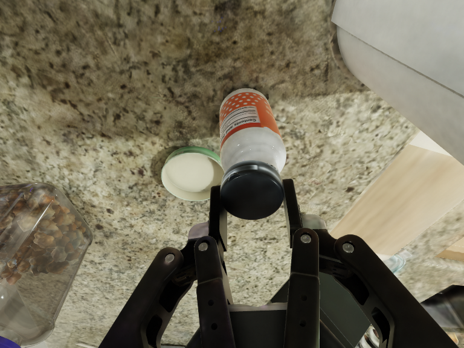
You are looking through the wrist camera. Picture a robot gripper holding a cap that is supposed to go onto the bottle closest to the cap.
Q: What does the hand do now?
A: Swing the cap's rear end 4° right and 5° farther from the camera, pivoting on its leading end. Shift the cap 4.5 mm right and 2.2 mm farther from the camera. Then slide it straight on.
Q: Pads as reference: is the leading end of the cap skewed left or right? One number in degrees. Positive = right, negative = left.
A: 0
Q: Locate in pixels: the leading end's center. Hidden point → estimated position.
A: [251, 184]
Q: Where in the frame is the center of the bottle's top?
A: [257, 180]
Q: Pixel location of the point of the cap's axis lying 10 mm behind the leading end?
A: [251, 194]
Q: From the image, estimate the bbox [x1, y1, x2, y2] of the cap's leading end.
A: [221, 159, 281, 206]
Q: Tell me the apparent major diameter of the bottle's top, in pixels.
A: 46
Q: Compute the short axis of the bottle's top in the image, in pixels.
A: 34
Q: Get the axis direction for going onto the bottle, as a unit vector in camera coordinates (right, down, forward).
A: [-0.05, -0.65, 0.76]
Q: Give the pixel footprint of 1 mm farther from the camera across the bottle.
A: 1.1
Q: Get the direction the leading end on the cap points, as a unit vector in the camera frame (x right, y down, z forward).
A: [0.04, -0.60, 0.80]
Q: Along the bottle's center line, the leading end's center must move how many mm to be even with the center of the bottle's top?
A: 5.8 mm
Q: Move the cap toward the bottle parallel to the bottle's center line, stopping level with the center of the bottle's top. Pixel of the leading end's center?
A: [250, 179]
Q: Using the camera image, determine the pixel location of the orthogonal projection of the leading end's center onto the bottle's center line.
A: [258, 186]
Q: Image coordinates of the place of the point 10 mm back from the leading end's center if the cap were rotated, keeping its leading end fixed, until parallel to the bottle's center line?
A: [252, 195]
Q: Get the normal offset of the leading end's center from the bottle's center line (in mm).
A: 5.0
